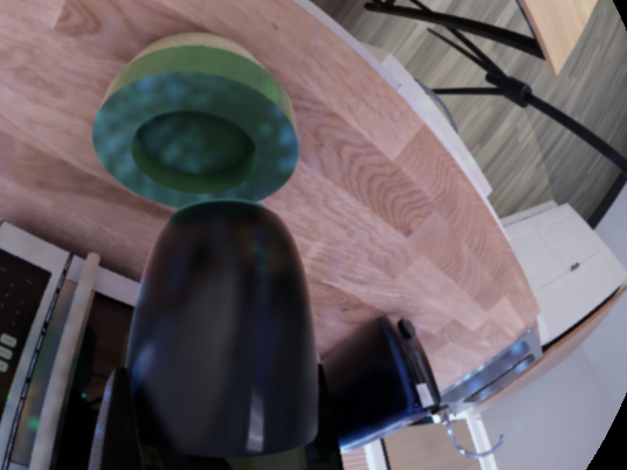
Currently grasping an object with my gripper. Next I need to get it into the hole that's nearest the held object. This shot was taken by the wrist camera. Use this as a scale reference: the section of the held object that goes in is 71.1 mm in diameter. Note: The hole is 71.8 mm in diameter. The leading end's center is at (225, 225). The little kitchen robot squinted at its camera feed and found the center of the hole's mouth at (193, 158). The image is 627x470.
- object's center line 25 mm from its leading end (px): (224, 272)
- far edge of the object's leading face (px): (220, 245)
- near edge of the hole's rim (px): (194, 111)
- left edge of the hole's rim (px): (131, 153)
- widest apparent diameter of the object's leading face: 114 px
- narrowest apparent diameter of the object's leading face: 49 px
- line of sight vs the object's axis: 65.1 degrees
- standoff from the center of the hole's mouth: 38.7 mm
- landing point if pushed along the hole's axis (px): (229, 165)

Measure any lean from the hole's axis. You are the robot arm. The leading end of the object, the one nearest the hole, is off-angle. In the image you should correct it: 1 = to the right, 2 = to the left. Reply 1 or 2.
1

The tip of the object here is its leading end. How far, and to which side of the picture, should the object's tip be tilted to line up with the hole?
3.2° to the right

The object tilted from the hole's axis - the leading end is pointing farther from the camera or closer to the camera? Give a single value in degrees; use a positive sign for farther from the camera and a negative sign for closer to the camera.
-3.0

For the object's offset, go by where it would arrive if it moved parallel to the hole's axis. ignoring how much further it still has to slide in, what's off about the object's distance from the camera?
it's too far
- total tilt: 4.4 degrees
